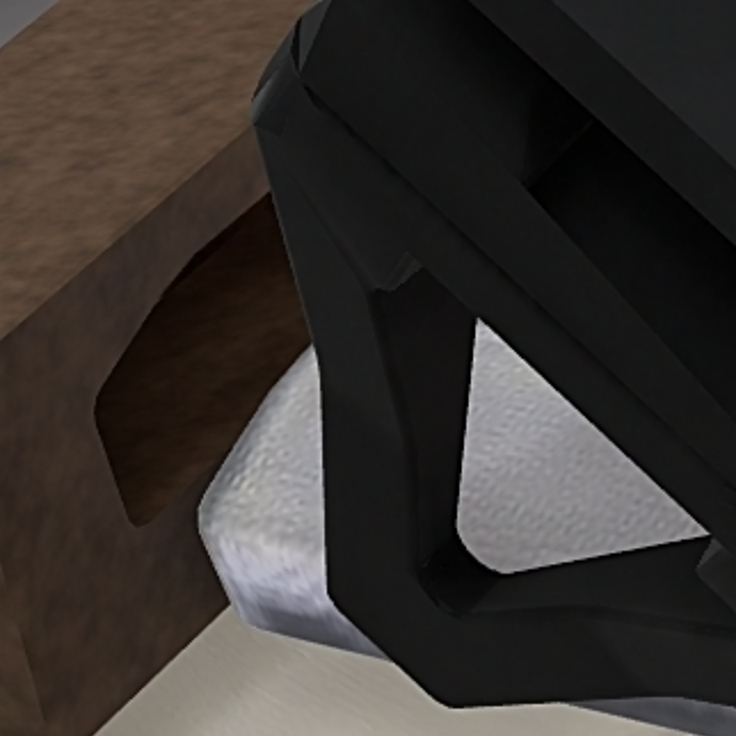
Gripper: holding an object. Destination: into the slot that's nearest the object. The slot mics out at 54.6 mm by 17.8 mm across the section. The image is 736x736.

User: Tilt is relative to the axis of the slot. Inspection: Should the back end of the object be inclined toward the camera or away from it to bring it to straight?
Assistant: The back end should be inclined 3° away from the camera.

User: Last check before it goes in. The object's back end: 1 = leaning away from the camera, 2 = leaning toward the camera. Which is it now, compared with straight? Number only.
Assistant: 2

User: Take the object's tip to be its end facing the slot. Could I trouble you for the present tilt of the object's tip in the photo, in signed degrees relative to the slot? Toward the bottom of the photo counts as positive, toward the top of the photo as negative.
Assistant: -4°

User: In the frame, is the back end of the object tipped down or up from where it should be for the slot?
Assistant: down

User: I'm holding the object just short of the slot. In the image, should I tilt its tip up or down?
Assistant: Down

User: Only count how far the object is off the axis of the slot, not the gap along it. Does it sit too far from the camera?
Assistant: Yes.

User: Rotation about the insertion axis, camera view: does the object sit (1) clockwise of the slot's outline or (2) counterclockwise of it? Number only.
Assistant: 2

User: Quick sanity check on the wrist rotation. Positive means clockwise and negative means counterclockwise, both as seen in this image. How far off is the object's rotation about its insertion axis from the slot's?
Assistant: -7°

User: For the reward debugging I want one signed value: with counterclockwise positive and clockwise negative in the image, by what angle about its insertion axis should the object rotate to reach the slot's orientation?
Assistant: -7°

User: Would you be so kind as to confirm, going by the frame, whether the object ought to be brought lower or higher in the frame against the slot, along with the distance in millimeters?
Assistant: Higher, 6.1 mm

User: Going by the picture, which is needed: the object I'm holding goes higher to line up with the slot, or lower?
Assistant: higher

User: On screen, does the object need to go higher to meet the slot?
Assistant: Yes
